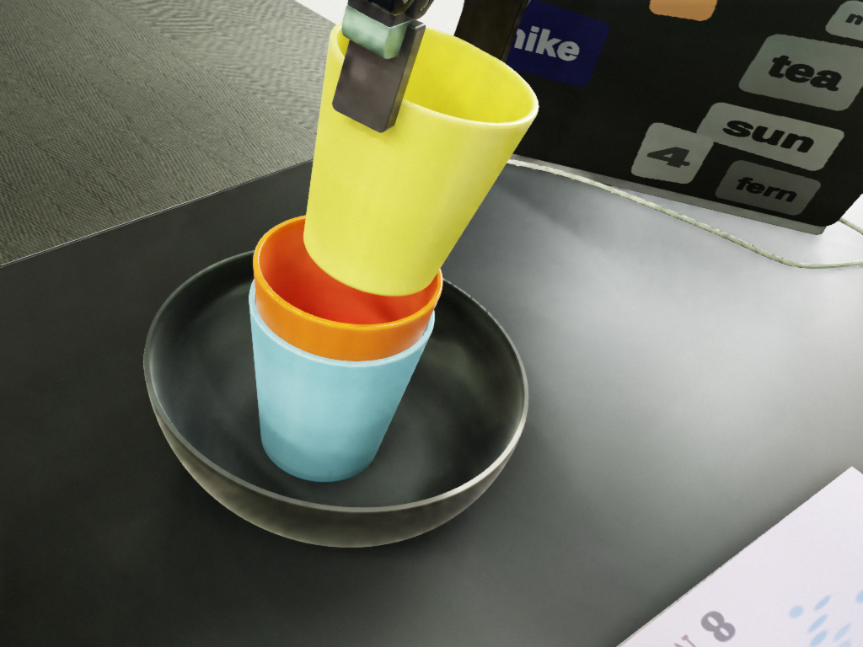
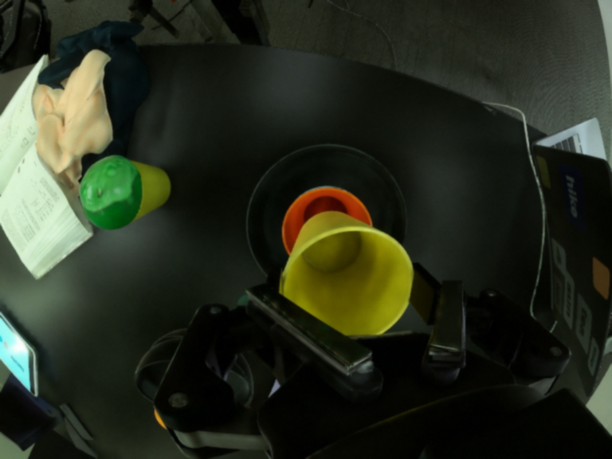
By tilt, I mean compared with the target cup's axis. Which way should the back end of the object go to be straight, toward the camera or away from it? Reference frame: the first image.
Toward the camera, by 2°.

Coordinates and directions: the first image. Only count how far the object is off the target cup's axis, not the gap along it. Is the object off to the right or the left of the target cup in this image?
The right

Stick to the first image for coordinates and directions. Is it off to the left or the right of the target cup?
right

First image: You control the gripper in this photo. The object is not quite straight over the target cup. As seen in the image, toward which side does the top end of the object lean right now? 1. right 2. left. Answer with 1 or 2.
1

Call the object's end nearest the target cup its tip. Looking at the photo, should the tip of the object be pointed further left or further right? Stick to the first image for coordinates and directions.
It should be pointed further right.
